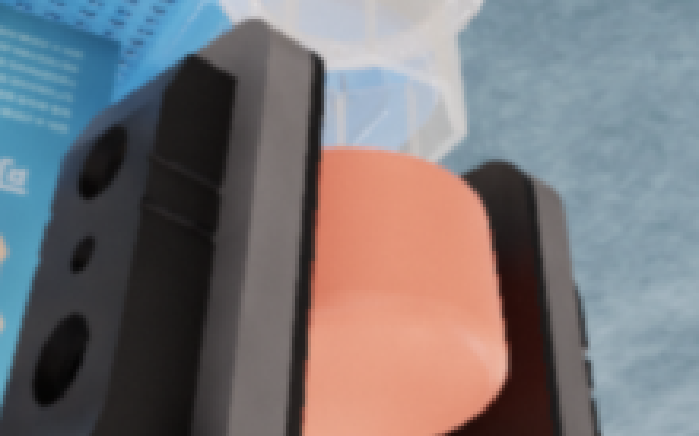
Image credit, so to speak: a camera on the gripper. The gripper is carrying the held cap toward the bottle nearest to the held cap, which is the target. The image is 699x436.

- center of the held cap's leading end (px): (338, 227)
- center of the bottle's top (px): (356, 128)
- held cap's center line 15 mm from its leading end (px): (344, 375)
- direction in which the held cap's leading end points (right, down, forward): [-0.07, -0.69, 0.72]

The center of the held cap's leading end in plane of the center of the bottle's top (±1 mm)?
no
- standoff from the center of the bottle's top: 11.7 mm
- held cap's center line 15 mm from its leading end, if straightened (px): (341, 377)
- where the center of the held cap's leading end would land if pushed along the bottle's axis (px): (336, 129)

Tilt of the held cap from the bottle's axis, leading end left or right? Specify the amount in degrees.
left, 1 deg
